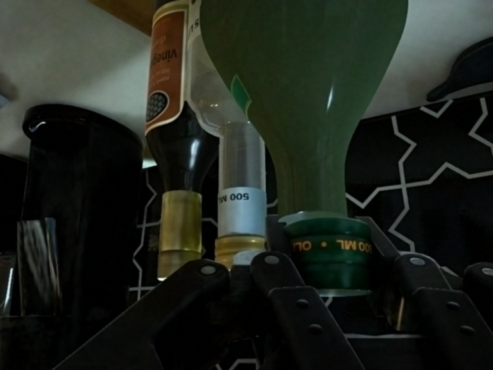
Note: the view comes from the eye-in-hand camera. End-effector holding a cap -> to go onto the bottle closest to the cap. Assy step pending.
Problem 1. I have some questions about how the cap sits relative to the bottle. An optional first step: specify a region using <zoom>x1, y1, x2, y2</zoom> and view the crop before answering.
<zoom>250, 160, 410, 320</zoom>
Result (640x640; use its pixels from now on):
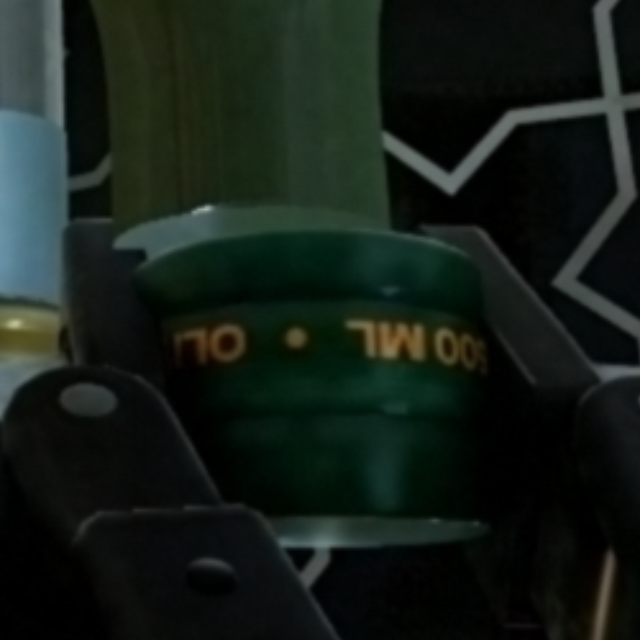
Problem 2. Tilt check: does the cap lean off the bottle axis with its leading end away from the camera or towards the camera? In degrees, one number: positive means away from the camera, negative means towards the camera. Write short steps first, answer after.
If it were straight, the cap would be seen about 77° from end-on
It's seen about 77° from end-on
Its tail end leans 77 - 77 = 0°
Answer: 0
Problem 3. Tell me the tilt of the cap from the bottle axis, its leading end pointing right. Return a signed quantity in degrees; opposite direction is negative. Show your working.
Leading end at (301, 268)
20 mm back along its center line: (312, 496)
If it were straight, that would be at (317, 496)
The difference has a component of 4.3 px left
At about 11.79 px/mm, that's 4.3 / 11.79 = 0.4 mm
Its tail end leans asin(0.4 / 20) = 1° that way, so its leading end points right
Answer: +1
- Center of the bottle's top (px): (251, 242)
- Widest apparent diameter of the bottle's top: 280 px
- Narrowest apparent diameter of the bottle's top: 65 px
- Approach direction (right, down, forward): [-0.01, -0.95, 0.32]
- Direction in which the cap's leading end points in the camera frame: [0.01, -0.95, 0.33]
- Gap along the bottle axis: 3.0 mm
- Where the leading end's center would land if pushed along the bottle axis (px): (299, 235)
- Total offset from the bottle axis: 4.6 mm
